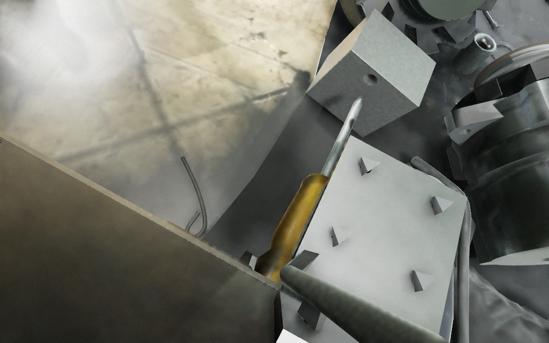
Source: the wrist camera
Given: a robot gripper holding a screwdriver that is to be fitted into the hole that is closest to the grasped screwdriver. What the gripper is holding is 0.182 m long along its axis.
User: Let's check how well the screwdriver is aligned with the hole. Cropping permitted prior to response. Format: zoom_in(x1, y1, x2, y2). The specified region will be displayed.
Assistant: zoom_in(310, 50, 410, 150)
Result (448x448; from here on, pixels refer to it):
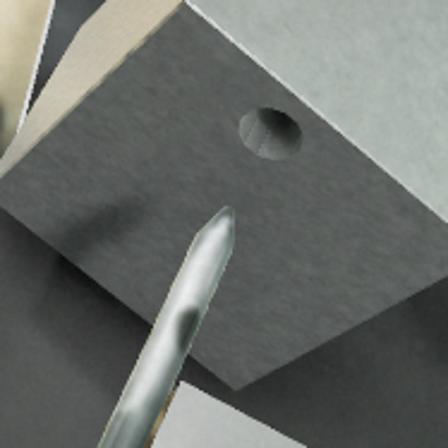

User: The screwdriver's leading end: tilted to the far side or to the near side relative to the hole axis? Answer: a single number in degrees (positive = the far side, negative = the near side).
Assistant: 9.0

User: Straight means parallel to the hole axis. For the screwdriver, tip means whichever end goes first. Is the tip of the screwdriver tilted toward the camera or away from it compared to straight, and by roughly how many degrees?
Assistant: Away from the camera, 9.0°

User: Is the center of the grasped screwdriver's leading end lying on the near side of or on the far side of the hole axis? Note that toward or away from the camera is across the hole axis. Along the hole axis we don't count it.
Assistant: near side

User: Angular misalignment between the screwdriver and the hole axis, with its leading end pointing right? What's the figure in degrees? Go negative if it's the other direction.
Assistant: -1.5
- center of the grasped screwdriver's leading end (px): (228, 211)
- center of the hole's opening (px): (270, 134)
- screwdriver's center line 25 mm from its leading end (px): (185, 307)
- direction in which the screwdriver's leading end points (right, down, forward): [0.41, -0.72, 0.56]
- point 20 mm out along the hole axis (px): (230, 215)
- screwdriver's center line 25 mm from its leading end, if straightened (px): (173, 321)
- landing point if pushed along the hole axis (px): (272, 124)
